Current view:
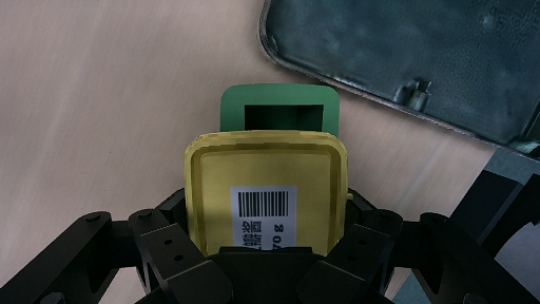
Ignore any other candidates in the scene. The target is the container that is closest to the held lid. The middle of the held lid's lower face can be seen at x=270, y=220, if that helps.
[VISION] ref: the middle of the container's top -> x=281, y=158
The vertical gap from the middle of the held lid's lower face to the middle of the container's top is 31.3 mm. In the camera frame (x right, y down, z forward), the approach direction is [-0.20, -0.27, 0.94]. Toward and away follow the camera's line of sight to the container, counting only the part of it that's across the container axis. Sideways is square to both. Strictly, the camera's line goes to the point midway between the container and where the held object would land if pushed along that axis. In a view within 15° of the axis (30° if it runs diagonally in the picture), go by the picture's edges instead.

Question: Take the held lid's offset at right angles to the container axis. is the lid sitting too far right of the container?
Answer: no
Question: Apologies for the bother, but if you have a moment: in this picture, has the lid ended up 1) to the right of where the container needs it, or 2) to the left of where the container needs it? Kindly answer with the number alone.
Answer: 2
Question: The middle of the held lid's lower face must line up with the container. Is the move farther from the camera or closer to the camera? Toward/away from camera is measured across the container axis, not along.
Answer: closer
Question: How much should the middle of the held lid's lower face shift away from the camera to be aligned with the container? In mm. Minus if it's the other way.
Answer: -13
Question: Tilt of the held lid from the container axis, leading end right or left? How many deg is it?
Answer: right, 9 deg
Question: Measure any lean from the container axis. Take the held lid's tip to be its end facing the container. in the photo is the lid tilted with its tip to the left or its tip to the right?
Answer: right
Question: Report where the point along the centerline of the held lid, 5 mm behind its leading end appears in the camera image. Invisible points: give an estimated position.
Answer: x=270, y=226
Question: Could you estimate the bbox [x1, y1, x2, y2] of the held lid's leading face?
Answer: [185, 129, 351, 295]
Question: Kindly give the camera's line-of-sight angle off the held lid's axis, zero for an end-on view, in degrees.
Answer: 31 deg
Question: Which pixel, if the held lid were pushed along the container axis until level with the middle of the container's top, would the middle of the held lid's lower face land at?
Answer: x=259, y=193
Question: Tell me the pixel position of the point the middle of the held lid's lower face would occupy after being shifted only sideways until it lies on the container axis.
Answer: x=297, y=177
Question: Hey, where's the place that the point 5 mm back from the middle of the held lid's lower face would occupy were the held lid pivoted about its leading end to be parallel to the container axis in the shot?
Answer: x=272, y=226
